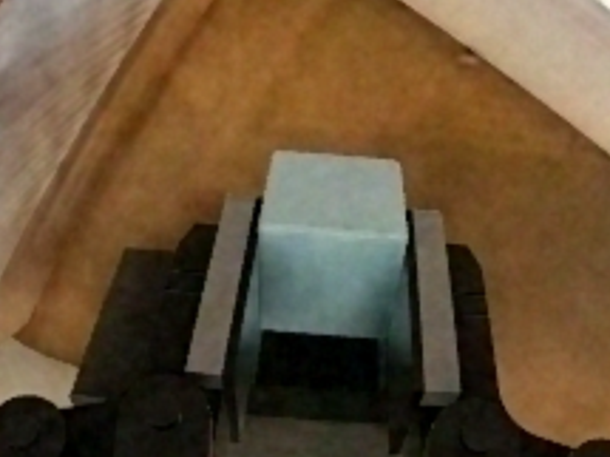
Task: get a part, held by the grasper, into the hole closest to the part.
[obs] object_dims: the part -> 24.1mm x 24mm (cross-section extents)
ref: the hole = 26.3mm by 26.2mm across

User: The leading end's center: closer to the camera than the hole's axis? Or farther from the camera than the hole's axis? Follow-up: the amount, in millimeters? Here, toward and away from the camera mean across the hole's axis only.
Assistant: 4.5 mm farther
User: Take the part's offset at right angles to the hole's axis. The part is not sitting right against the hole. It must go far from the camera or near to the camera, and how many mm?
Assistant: Near to the camera, by 4.5 mm.
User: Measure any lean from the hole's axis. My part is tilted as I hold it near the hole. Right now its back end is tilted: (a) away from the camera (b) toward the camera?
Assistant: a
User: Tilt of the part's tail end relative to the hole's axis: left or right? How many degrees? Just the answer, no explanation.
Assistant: 2° right
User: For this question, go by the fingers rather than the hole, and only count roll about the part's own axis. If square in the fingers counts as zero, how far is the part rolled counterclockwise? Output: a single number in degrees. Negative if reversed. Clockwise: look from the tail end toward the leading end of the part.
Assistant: 0
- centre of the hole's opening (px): x=319, y=333
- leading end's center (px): x=325, y=291
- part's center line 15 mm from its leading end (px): x=331, y=231
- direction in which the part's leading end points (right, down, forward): [-0.06, 0.79, 0.61]
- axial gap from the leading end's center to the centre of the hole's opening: 7.4 mm
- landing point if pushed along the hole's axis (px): x=323, y=315
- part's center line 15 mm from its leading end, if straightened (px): x=328, y=235
